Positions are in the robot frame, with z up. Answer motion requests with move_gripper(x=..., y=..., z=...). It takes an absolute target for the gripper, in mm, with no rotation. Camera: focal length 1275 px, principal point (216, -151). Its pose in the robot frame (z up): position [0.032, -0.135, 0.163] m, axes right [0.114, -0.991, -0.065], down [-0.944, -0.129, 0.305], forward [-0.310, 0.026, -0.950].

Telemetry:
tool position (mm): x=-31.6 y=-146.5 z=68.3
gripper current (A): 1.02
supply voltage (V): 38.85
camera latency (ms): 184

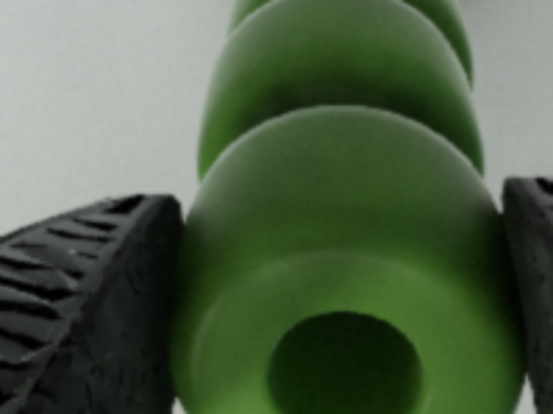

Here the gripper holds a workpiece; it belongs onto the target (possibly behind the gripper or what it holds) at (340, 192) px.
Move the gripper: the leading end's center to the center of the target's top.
move_gripper(x=-31.8, y=-146.5, z=62.0)
